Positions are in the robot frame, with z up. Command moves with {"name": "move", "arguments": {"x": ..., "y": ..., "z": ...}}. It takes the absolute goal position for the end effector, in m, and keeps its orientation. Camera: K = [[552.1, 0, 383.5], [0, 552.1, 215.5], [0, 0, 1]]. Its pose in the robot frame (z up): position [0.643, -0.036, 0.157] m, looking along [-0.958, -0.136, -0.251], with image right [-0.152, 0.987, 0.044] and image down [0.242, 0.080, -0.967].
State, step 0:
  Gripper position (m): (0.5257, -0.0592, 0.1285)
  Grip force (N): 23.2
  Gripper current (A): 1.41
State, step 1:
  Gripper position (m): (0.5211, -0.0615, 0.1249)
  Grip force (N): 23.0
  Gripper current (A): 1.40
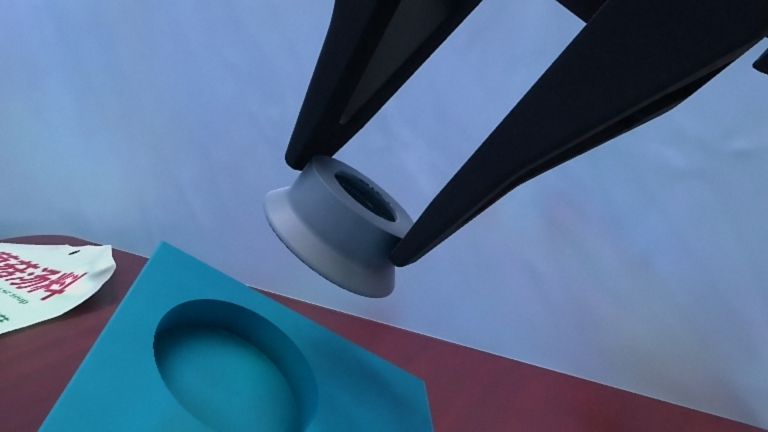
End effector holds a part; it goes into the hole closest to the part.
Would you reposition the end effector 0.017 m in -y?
{"name": "move", "arguments": {"x": 0.5211, "y": -0.0785, "z": 0.1249}}

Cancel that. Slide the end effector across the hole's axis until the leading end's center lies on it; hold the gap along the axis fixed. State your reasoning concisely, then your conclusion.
Now at (0.5211, -0.0615, 0.1249)
Move by (0.0197, 0.0007, -0.0011)
x: 0.5211 + 0.0197 = 0.5408
y: -0.0615 + 0.0007 = -0.0608
z: 0.1249 - 0.0011 = 0.1238
=> {"name": "move", "arguments": {"x": 0.5408, "y": -0.0608, "z": 0.1238}}

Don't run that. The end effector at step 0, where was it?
(0.5257, -0.0592, 0.1285)
